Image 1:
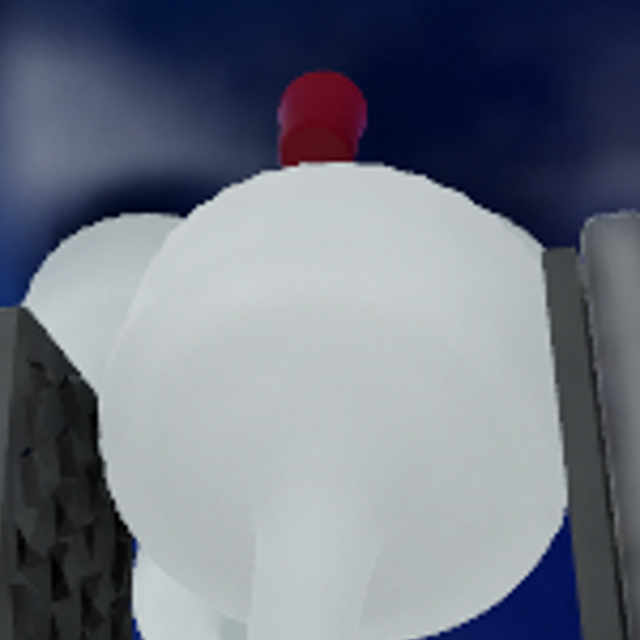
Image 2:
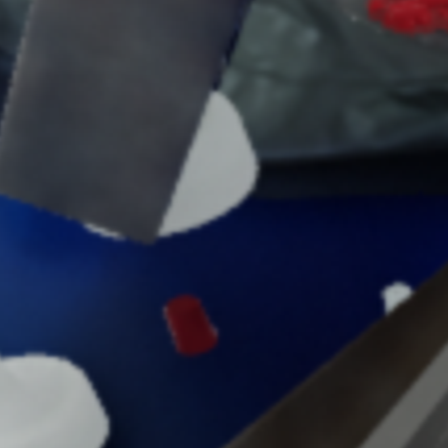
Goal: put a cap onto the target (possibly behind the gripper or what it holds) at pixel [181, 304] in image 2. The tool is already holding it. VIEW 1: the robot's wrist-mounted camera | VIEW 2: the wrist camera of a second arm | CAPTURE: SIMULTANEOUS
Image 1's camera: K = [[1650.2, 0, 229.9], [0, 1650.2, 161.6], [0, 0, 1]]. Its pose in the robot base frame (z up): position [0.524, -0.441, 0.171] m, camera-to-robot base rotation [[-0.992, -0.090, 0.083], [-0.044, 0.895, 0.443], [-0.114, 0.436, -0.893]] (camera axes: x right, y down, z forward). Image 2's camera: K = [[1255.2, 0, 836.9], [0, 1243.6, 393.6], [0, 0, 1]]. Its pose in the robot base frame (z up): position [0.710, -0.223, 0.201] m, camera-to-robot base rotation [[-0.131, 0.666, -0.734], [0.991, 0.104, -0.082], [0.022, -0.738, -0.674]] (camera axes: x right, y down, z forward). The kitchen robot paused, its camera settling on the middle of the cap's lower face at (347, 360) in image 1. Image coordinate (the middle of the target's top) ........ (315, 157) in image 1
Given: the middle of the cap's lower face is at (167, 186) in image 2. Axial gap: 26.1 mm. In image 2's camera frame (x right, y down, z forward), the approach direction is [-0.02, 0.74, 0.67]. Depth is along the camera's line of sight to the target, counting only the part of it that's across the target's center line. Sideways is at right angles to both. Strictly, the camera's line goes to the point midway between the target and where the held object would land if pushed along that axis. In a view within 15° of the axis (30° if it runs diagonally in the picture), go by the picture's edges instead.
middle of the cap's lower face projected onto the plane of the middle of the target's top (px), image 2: (210, 293)
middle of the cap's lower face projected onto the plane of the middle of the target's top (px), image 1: (362, 201)

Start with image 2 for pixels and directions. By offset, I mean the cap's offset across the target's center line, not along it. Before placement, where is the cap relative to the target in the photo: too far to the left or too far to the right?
It's too far to the right.

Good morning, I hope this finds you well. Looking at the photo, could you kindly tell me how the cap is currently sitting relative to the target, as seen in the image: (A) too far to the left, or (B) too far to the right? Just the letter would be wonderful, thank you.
B
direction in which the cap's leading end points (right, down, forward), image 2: [0.00, 0.71, 0.70]
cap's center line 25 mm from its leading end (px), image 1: (311, 573)
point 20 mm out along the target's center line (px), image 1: (298, 269)

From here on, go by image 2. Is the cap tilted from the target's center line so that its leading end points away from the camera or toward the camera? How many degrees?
away, 1°

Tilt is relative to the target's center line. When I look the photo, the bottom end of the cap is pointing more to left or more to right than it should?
right

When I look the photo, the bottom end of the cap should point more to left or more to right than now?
left
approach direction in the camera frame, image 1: [0.11, -0.44, 0.89]
